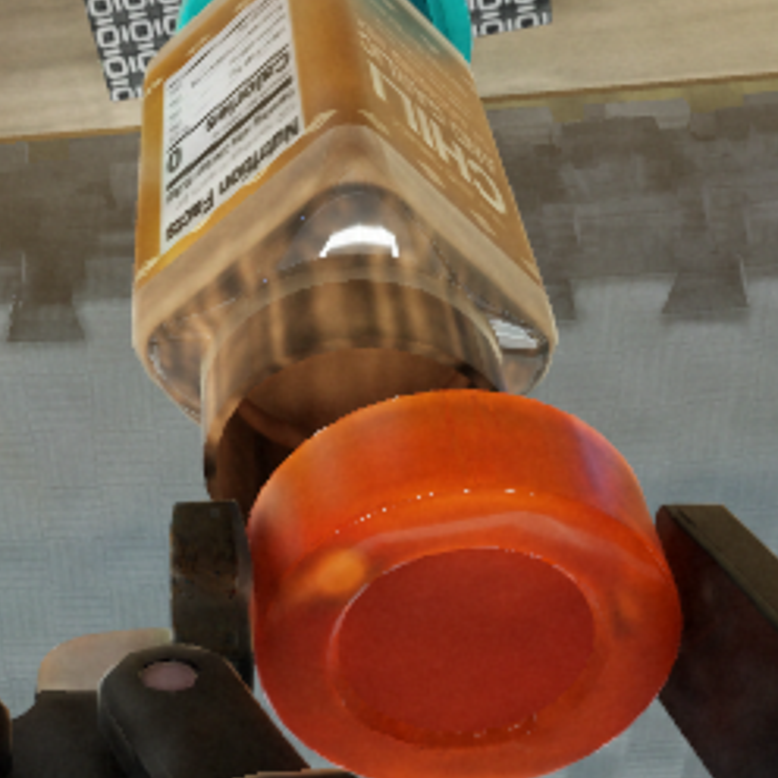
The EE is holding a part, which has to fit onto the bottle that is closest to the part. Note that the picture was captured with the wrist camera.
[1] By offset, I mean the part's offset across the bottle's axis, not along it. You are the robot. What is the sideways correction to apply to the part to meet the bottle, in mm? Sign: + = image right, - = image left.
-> -7.6 mm
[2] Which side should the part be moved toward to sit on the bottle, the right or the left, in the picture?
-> left
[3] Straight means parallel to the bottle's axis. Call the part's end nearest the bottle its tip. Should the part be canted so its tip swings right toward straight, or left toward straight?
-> Right
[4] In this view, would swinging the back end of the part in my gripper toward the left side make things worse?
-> No
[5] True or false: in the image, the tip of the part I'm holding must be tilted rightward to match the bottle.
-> True
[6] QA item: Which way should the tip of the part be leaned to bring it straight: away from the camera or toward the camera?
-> The tip should be leaned 2° toward the camera.
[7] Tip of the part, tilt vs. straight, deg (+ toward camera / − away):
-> -2°
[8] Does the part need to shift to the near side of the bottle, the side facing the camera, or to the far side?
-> near
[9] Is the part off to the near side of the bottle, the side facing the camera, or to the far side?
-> far
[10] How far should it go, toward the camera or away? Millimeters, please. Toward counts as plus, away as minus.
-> +2.6 mm
